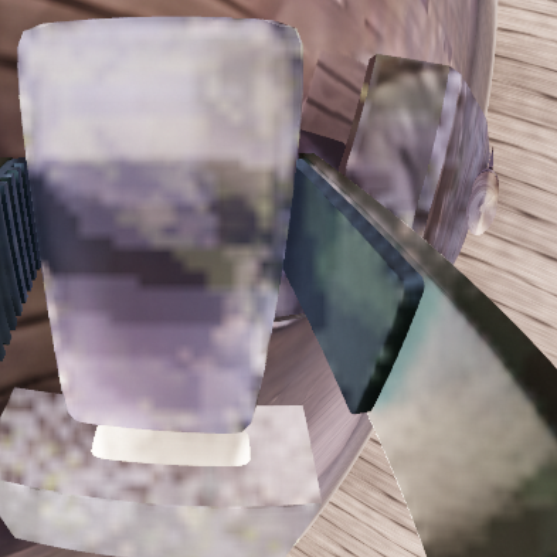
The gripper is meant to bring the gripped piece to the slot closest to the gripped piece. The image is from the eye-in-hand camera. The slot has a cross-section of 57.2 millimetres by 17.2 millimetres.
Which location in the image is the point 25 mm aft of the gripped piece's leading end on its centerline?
[159, 353]
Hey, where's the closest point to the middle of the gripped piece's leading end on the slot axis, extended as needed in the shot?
[173, 383]
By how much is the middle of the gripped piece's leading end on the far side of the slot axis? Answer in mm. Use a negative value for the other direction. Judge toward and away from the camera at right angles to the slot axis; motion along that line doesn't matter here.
-13.4
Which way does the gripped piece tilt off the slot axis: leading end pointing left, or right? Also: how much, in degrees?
0.2° left
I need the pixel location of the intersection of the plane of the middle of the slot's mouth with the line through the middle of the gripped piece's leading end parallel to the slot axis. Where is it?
[159, 475]
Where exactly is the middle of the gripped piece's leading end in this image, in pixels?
[159, 416]
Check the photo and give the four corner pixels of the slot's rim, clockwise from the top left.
[98, 421], [248, 429], [251, 466], [89, 457]
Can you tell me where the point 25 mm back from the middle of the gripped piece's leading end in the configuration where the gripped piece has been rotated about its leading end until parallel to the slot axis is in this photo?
[159, 354]
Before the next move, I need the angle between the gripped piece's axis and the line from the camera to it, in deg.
39.3
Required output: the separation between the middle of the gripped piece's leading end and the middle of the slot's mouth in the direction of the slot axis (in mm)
34.3
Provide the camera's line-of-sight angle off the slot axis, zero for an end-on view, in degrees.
34.5
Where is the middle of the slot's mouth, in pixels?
[171, 445]
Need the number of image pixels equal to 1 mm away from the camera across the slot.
2.2
